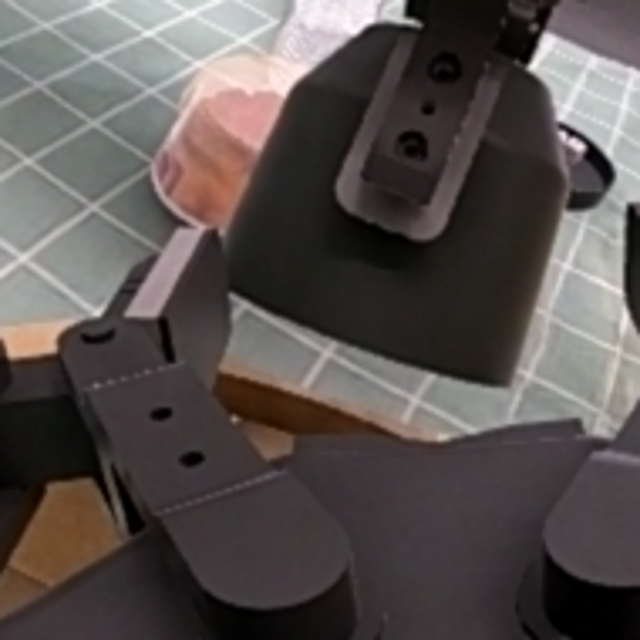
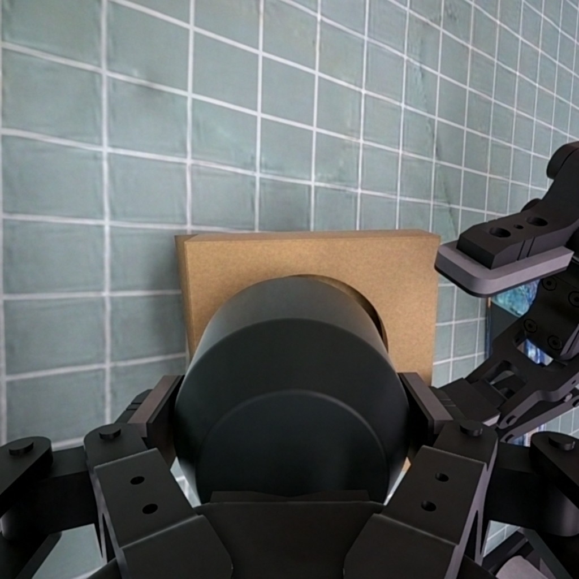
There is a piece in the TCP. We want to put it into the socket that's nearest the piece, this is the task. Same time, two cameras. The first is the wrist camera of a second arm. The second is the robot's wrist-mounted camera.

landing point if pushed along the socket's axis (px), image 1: [323, 428]
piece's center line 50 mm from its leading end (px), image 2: [291, 437]
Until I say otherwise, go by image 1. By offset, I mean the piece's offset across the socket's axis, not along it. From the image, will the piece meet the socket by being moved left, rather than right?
Yes
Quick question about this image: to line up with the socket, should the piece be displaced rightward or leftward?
It should be displaced leftward.
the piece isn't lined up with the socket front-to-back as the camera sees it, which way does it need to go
forward, toward the camera
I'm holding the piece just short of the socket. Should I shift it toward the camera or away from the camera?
I should shift it toward the camera.
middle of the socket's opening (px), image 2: [305, 354]
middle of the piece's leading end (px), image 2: [291, 368]
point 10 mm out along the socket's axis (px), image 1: [314, 387]
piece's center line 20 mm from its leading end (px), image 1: [387, 252]
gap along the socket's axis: 25 mm
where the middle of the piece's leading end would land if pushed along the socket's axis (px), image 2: [290, 345]
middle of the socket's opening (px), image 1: [300, 426]
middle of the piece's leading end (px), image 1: [358, 330]
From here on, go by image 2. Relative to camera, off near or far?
Near
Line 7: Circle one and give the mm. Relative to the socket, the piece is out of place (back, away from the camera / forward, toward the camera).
Forward, toward the camera, 5 mm
